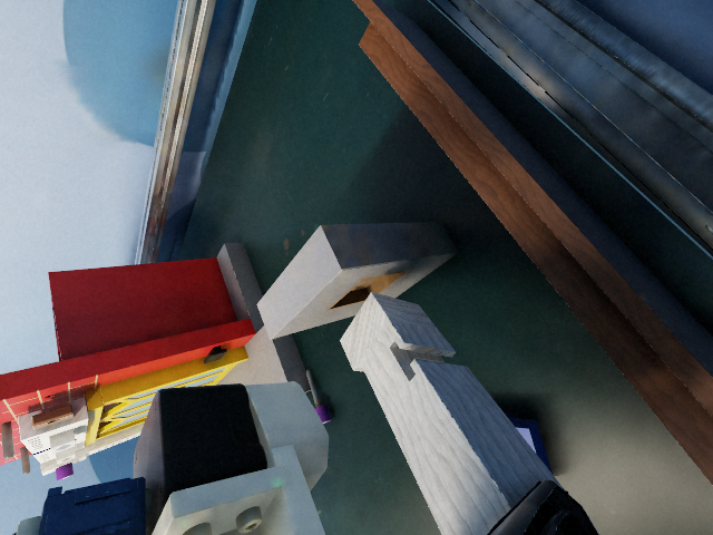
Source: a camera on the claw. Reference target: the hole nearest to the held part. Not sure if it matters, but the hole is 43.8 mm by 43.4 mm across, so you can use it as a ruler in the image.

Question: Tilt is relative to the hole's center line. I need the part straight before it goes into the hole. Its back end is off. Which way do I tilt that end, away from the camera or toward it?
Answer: Away from the camera.
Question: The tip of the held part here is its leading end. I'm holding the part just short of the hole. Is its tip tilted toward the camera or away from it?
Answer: Away from the camera.
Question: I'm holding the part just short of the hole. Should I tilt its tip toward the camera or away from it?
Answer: Toward the camera.
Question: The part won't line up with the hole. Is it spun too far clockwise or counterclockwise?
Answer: It's spun 8° too far clockwise.
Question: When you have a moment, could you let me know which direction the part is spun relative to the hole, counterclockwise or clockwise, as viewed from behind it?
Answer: Clockwise
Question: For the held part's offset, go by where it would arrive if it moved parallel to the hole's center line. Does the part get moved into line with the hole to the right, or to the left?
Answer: right
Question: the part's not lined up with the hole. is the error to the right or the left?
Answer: to the left
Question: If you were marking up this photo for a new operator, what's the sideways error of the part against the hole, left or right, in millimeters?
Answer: Left, 2.6 mm
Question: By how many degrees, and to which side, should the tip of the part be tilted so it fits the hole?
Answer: 4° to the right
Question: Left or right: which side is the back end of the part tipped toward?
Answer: Right
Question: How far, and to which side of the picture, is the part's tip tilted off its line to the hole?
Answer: 4° to the left
